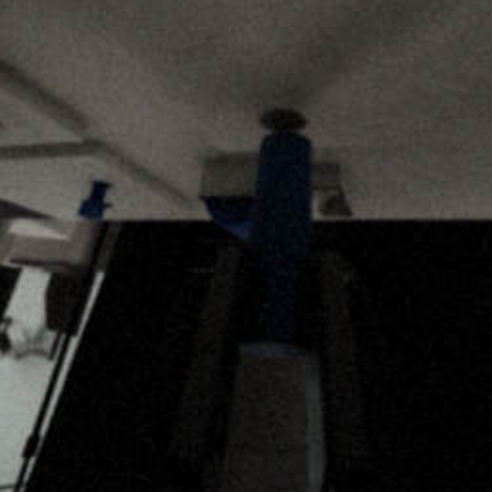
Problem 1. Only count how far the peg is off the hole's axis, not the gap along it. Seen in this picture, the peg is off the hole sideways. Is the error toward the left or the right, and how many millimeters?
Toward the right, 1.8 mm
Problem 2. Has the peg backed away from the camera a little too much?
No
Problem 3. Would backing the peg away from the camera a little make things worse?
No
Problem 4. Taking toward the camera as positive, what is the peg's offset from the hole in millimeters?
8.5 mm
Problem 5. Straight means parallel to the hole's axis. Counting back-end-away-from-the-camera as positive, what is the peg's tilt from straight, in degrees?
-11 degrees
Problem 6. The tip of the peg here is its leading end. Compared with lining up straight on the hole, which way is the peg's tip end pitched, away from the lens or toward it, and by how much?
Away from the lens, 11°
